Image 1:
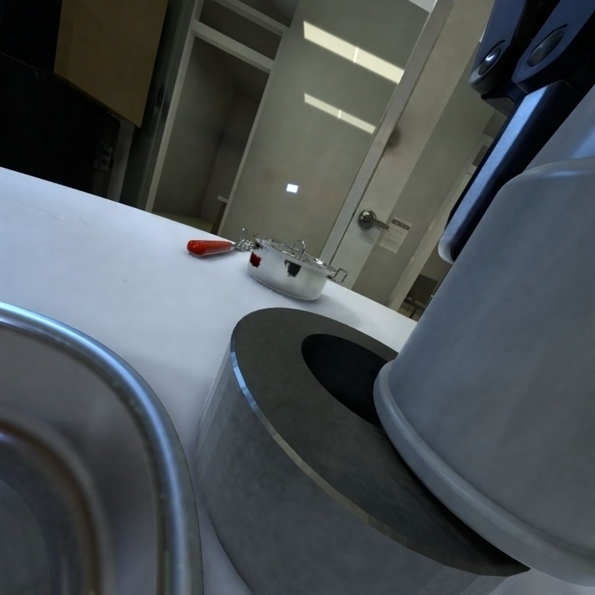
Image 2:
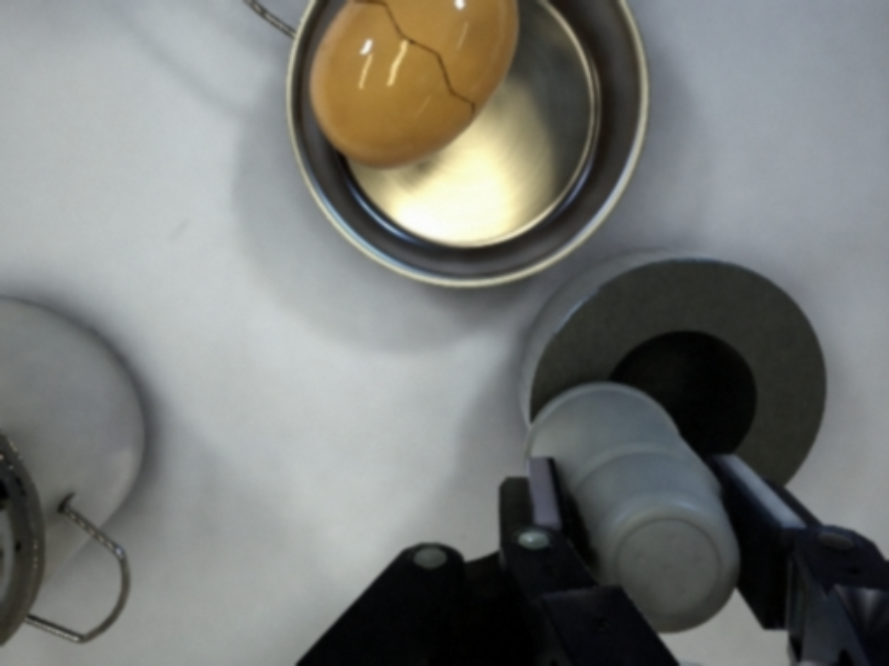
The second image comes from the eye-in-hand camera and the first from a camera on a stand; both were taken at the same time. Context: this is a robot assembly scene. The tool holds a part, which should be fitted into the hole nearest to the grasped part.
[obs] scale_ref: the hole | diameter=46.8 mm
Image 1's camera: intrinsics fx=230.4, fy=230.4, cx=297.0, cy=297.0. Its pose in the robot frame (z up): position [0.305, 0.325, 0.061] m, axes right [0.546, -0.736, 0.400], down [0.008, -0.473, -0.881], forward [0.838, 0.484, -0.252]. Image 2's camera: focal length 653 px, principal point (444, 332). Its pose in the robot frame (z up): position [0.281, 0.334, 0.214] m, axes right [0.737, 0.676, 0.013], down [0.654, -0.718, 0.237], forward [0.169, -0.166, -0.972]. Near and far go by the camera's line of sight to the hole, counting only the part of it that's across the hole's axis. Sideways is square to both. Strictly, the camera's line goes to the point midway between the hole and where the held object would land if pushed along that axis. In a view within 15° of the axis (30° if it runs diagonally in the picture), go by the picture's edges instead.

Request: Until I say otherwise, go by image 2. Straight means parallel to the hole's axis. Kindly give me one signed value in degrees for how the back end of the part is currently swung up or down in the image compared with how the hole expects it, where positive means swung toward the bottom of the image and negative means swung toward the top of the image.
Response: -8°
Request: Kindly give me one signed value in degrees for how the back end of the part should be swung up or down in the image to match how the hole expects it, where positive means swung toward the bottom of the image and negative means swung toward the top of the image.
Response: +8°
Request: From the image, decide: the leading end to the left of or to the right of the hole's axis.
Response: Left
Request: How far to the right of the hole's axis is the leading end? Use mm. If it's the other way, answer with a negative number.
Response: -24
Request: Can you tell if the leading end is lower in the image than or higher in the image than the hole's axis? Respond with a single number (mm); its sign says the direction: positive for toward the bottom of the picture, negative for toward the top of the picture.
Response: 14
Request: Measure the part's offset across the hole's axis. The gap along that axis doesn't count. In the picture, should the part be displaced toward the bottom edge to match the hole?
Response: No
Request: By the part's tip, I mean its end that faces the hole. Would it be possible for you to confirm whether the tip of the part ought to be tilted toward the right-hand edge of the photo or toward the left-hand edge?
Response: It ought to be tilted toward the left-hand edge.
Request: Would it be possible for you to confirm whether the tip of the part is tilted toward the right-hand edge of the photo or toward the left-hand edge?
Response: It is tilted toward the right-hand edge.
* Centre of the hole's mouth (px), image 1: (367, 374)
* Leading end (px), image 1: (466, 439)
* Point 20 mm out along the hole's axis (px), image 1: (398, 321)
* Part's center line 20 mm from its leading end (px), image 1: (519, 372)
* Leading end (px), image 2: (600, 457)
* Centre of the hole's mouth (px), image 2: (678, 406)
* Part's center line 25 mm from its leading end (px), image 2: (617, 485)
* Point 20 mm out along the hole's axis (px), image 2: (705, 431)
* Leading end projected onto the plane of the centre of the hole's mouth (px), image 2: (597, 450)
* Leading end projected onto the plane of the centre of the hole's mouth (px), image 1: (454, 453)
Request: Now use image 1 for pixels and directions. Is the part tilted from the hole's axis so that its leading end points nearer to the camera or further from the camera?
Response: Further
